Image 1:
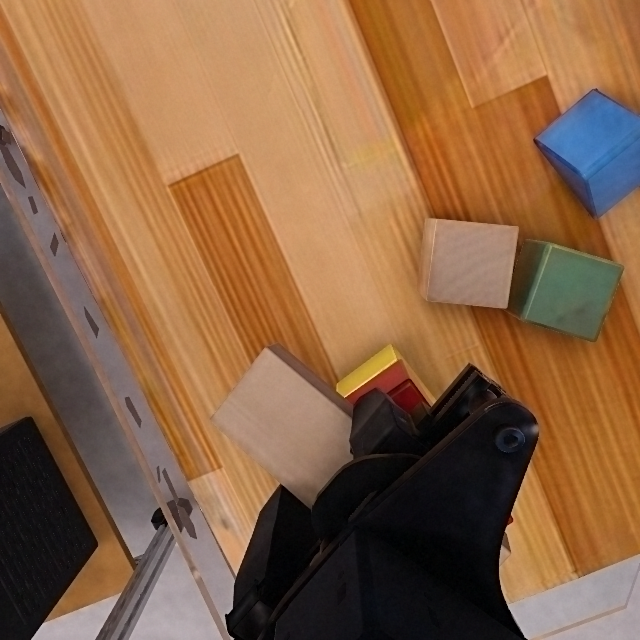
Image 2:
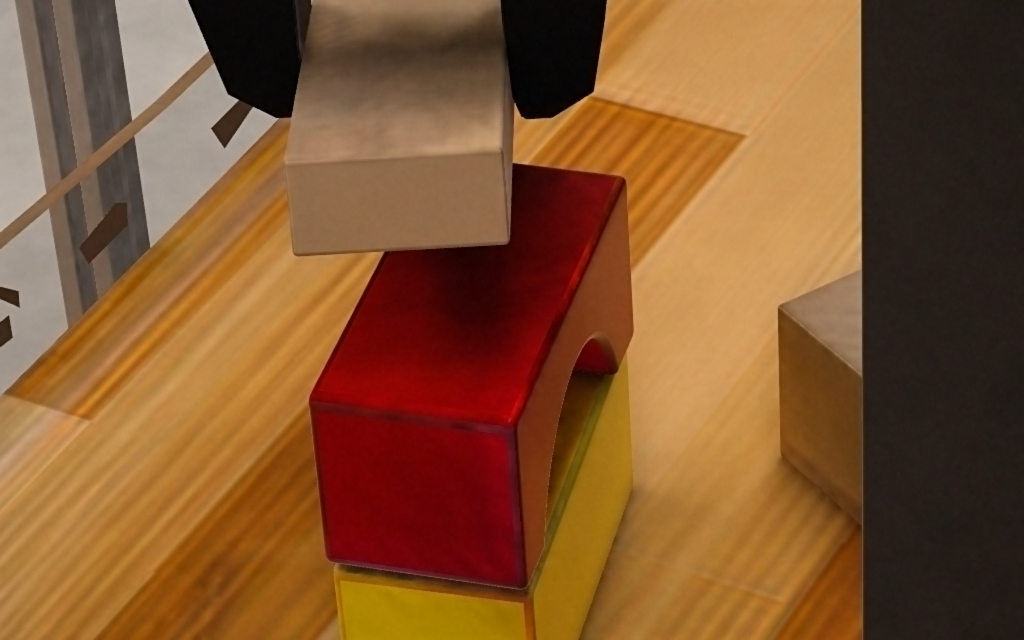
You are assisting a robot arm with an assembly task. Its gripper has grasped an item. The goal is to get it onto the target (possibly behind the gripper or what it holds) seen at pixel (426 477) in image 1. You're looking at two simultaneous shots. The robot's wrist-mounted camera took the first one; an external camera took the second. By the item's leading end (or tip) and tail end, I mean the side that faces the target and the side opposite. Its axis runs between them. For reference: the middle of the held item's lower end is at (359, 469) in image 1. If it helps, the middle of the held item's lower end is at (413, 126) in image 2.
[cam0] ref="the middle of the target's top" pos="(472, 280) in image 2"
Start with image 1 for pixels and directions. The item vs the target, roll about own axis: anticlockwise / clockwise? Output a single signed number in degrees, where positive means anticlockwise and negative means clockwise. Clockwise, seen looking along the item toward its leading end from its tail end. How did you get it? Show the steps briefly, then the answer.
Across its leading end, its midline runs from (250, 376) to (475, 568)
Matched to the target, that would run from (278, 349) to (444, 594)
So it's rolled about 16° anticlockwise
Final answer: 16
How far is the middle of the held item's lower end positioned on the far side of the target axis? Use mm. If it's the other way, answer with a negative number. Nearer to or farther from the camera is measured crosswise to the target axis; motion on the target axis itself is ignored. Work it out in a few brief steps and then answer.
Image 1: leading end at (359, 469), target at (426, 477)
Image 2: leading end at (413, 126), target at (472, 280)
Let g be the gap along the axis, d the offset away from image 1's camera, and s the offset to the right in image 1
s ≈ -20.2 mm
In image 1 it looks -7.9 mm out along the axis: 0.42 g + 0.9 d + 0.1 s = -7.9
In image 2 it looks 22.7 mm out along the axis: 0.81 g - 0.43 d - 0.41 s = 22.7
Solving: g = 11.5 mm, d = -11.9 mm
Final answer: -11.9
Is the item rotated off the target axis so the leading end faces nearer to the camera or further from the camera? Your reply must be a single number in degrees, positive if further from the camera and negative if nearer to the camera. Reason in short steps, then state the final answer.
Leading end at (359, 469)
10 mm back along its center line: (354, 479)
If it were straight, that would be at (360, 483)
The difference has a component of 5.0 px nearer to the camera
At about 3.24 px/mm, that's 5.0 / 3.24 = 1.5 mm
Its tail end leans asin(1.5 / 10) = 9° that way, so its leading end points further from the camera
Final answer: 9
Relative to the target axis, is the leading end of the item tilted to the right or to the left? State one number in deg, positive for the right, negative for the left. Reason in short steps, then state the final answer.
Leading end at (359, 469)
10 mm back along its center line: (354, 479)
If it were straight, that would be at (360, 483)
The difference has a component of 4.9 px to the left
At about 3.42 px/mm, that's 4.9 / 3.42 = 1.4 mm
Its tail end leans asin(1.4 / 10) = 8° that way, so its leading end points to the right
Final answer: 8
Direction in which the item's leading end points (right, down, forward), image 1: [0.20, -0.05, 0.98]
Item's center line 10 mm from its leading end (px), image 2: (408, 61)
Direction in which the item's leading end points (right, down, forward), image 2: [0.07, 0.91, 0.42]
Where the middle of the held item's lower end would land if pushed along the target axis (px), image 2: (419, 193)
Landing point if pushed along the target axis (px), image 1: (358, 455)
